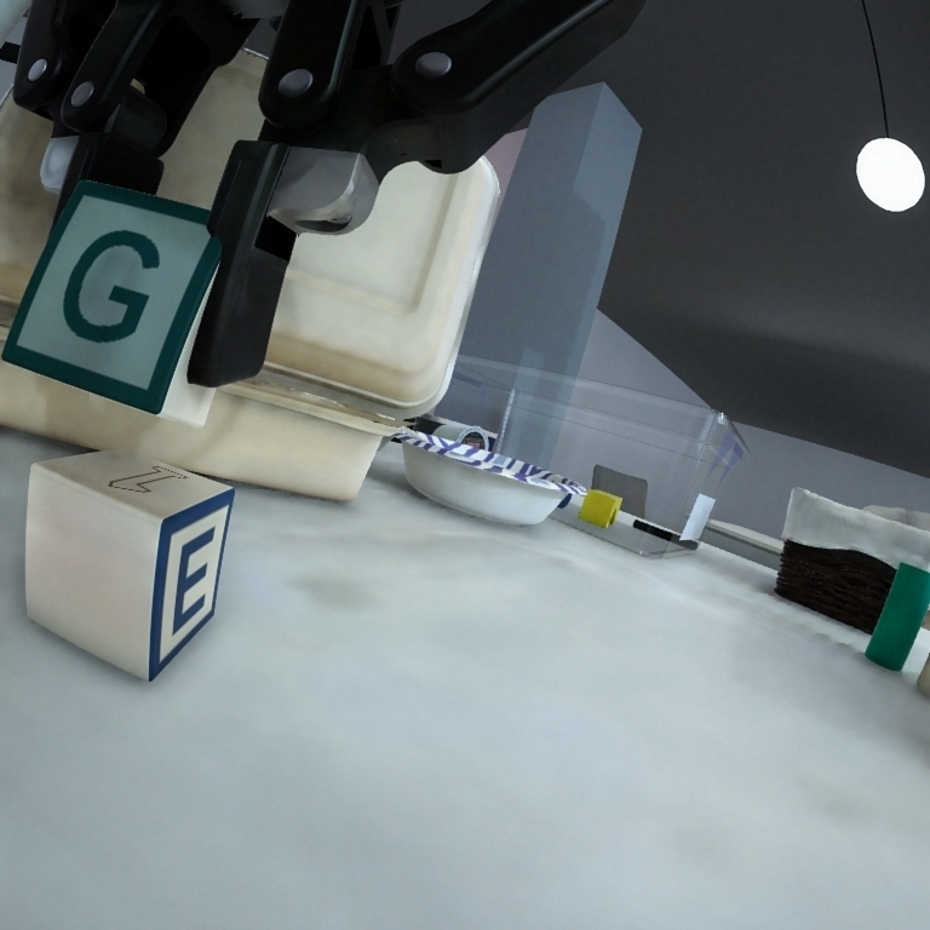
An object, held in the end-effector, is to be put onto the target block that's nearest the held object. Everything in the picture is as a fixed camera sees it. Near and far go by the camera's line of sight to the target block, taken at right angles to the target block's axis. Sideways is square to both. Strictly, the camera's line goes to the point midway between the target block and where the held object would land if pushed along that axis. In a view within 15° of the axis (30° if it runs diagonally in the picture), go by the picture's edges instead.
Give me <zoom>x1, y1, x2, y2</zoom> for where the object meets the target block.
<zoom>0, 150, 560, 710</zoom>
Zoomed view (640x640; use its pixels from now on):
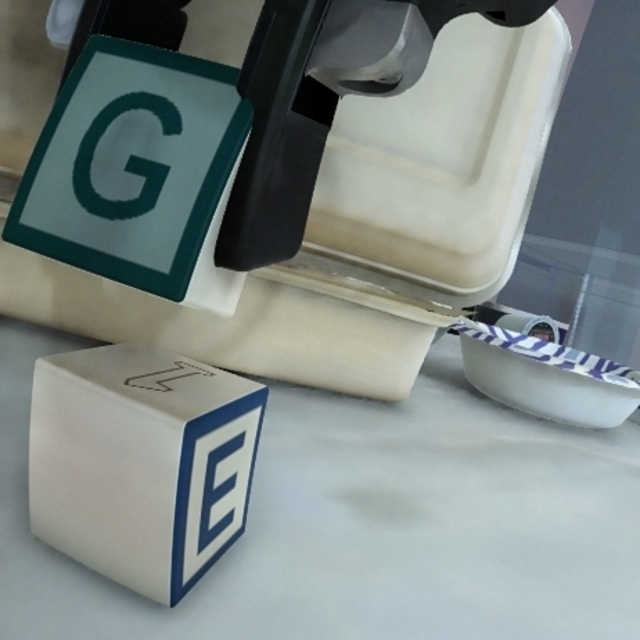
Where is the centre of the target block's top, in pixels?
(157, 372)
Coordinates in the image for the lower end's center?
(124, 284)
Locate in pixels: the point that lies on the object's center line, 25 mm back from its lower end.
(186, 125)
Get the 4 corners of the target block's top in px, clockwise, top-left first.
(31, 355), (139, 338), (272, 386), (188, 424)
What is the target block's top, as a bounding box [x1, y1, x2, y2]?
[31, 338, 272, 424]
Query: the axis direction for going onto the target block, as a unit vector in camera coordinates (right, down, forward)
[-0.30, 0.95, 0.09]
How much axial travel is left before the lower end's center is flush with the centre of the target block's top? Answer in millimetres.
13.1 mm
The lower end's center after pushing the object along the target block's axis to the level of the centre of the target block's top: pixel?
(109, 370)
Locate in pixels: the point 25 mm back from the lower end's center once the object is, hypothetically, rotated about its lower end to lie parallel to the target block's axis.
(173, 115)
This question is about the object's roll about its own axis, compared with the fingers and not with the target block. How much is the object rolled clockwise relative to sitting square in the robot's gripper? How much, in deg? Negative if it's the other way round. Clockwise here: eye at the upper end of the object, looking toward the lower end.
-13.1
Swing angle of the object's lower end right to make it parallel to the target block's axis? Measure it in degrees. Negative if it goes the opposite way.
5.8
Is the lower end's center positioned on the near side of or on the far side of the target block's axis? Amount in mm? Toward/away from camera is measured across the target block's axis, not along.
Near side, 3.8 mm
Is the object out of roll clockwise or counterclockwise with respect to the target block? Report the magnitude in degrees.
Counterclockwise, 11.7 degrees
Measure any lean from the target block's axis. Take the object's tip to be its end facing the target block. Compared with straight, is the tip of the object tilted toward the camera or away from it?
The tip is tilted 7.9° toward the camera.
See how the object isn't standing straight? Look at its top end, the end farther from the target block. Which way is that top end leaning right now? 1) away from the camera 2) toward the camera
1
